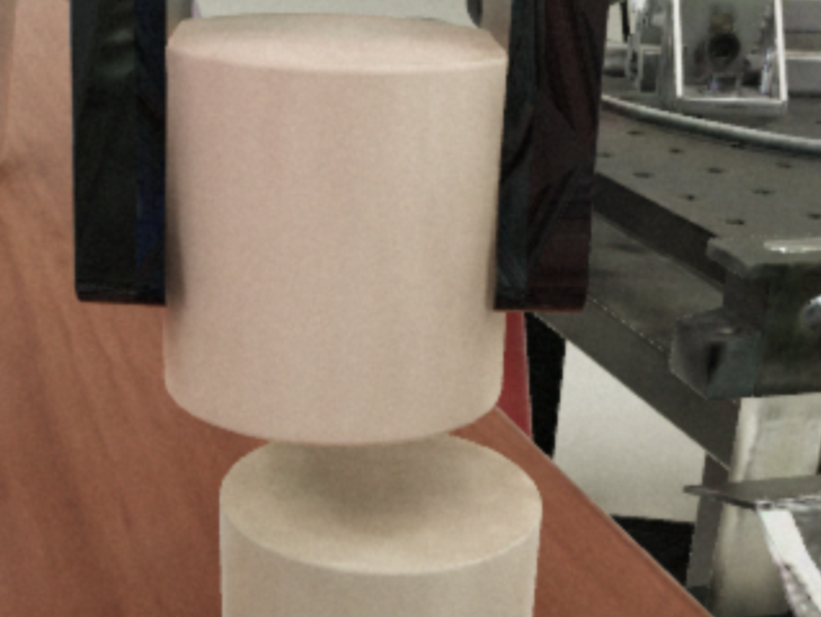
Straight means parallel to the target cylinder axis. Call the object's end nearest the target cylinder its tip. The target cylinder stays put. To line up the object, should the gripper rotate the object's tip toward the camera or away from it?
Rotate the tip 2° away from the camera.
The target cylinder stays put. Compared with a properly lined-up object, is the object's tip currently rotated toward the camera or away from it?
The tip is rotated 2° toward the camera.
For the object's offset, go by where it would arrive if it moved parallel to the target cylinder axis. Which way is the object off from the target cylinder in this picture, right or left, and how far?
Left, 4.5 mm
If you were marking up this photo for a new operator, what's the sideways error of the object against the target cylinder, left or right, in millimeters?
Left, 4.5 mm
